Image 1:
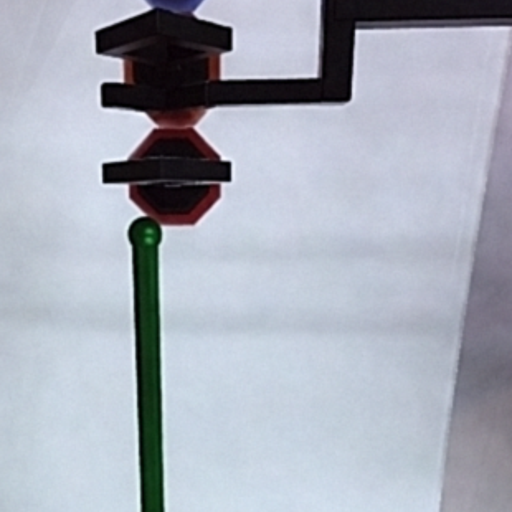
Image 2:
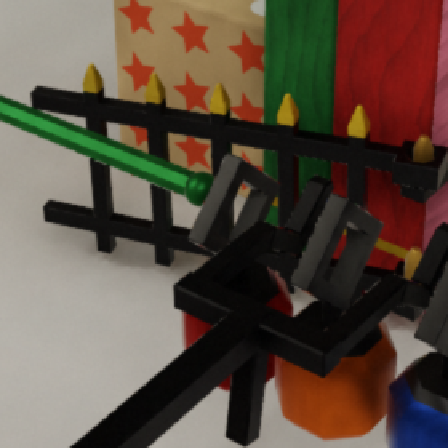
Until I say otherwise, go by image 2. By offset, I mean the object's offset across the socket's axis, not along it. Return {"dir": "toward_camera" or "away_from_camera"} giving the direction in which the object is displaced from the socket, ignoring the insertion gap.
{"dir": "away_from_camera"}

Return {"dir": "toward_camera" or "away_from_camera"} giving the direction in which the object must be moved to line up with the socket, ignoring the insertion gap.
{"dir": "toward_camera"}

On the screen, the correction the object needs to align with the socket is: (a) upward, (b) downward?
(b) downward

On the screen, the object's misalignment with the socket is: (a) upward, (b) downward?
(a) upward
